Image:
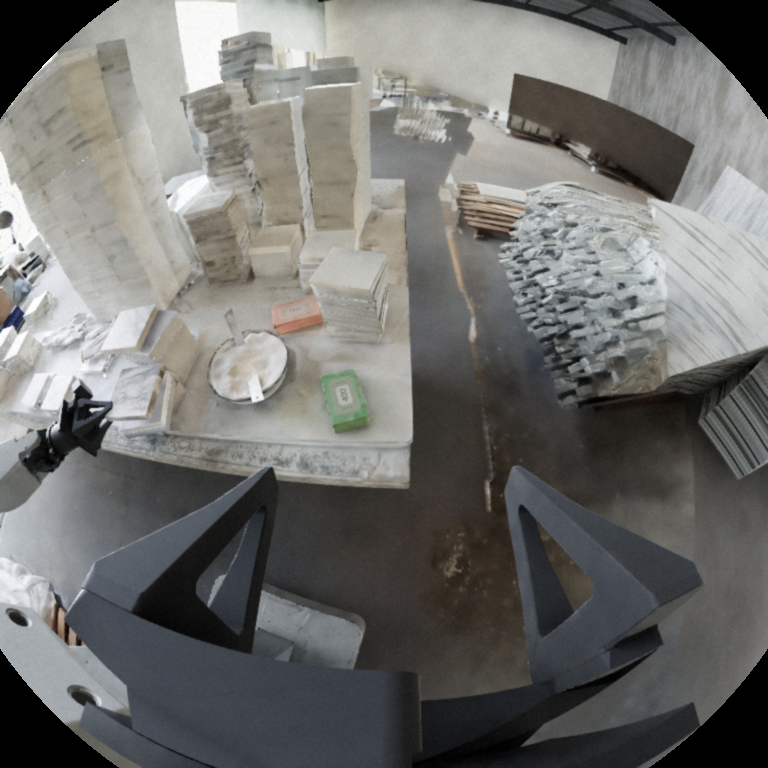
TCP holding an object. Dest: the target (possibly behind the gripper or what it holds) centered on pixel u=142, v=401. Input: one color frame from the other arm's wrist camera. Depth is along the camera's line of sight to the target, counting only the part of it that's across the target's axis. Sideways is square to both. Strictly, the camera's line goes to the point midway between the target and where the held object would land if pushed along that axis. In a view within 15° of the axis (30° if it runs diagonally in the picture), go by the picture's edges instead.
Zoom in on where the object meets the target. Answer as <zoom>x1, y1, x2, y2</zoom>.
<zoom>90, 330, 200, 440</zoom>
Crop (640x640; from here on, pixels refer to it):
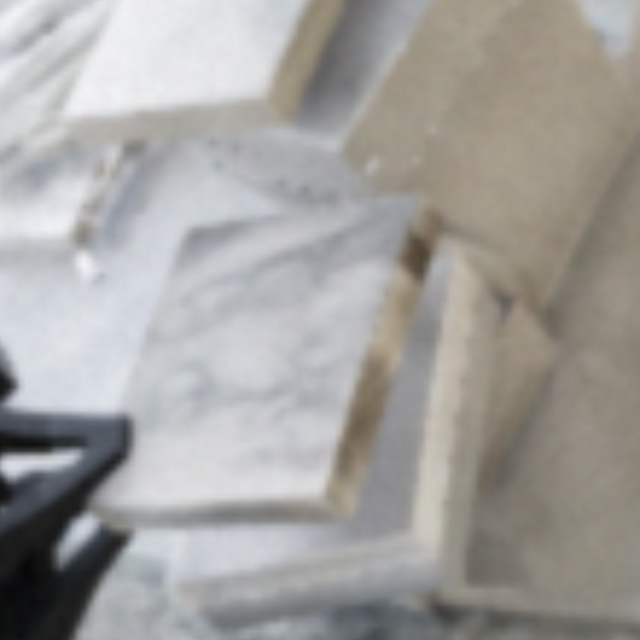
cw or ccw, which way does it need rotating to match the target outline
ccw
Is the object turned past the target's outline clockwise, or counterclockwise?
clockwise
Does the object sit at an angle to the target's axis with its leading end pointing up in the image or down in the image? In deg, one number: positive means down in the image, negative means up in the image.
0
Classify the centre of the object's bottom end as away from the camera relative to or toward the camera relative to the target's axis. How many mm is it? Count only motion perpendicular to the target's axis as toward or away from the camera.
Hard to tell from this view: somewhere between 11.0 mm toward and 1.0 mm away. A closer look or another angle would help.
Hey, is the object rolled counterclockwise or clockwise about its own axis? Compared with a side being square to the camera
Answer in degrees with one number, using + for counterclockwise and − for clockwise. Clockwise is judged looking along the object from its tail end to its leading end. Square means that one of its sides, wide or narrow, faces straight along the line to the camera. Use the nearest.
33
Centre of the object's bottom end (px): (273, 376)
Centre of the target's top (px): (305, 417)
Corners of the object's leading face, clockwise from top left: (211, 253), (445, 221), (352, 522), (112, 533)
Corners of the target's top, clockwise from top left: (215, 319), (456, 250), (416, 530), (162, 589)
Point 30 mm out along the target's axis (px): (251, 363)
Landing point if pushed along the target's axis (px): (321, 424)
